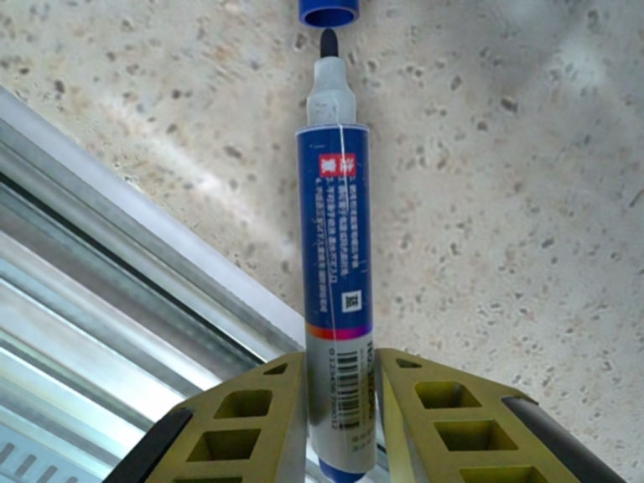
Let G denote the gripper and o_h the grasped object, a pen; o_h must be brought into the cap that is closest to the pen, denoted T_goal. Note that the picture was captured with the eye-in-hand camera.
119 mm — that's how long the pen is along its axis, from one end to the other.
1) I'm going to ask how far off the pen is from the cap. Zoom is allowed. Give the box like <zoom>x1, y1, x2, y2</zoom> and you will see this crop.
<zoom>210, 0, 440, 230</zoom>
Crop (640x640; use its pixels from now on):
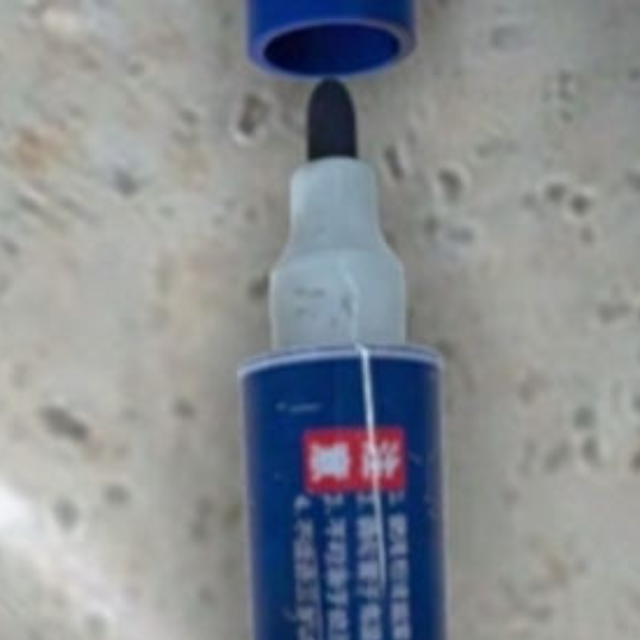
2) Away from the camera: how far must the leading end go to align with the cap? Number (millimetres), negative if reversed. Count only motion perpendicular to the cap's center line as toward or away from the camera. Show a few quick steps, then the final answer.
Leading end at (329, 78), cap at (331, 51)
Gap along the axis ≈ 3.6 mm
Pushed straight in, it lands at (328, 29)
Its miss has a component of 22.1 px towards the camera
Scale that way ≈ 4.38 px/mm
Offset = 22.1 / 4.38 = 5.0 mm
Final answer: 5.0
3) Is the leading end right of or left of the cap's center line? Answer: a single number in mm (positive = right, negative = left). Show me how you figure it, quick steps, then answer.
Leading end at (329, 78), cap at (331, 51)
Gap along the axis ≈ 3.6 mm
Pushed straight in, it lands at (328, 29)
Its miss has a component of 2.9 px left
Scale that way ≈ 11.34 px/mm
Offset = 2.9 / 11.34 = 0.3 mm
Final answer: -0.3
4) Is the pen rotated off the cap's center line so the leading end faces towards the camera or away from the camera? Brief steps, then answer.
If it were straight, the pen would be seen about 74° from end-on
It's seen about 64° from end-on
Its back end leans 74 - 64 = 10° towards the camera, so its leading end points away from the camera
Final answer: away
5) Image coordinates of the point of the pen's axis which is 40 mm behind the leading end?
(346, 545)
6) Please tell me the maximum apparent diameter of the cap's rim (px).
137 px
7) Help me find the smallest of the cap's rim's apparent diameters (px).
51 px
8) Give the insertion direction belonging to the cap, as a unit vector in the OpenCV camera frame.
[-0.04, -0.95, -0.31]
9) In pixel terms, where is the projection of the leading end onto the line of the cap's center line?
(332, 97)
